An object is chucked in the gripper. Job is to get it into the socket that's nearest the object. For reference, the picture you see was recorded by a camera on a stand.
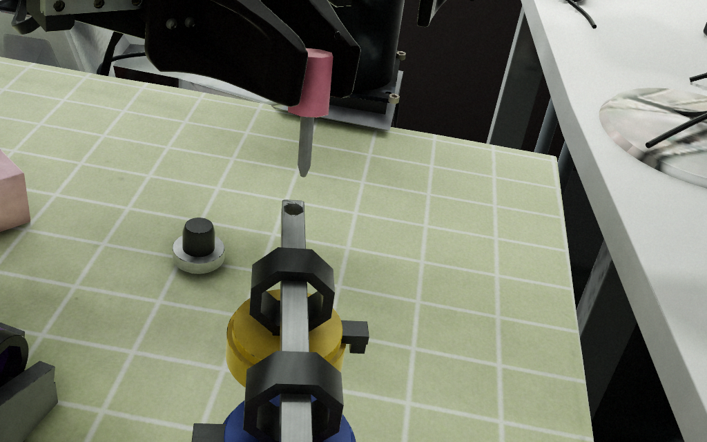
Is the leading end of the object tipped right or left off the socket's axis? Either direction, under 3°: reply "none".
none

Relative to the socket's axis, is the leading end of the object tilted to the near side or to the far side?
near side

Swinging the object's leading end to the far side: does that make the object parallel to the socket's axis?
yes

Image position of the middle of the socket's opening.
(293, 209)

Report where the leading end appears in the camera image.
(303, 176)

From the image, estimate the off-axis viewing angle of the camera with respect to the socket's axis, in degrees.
55°

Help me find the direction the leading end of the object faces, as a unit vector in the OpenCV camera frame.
[-0.09, 0.91, 0.40]

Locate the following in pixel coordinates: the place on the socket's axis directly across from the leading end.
(296, 175)

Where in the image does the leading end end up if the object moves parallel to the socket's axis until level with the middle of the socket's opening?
(299, 209)
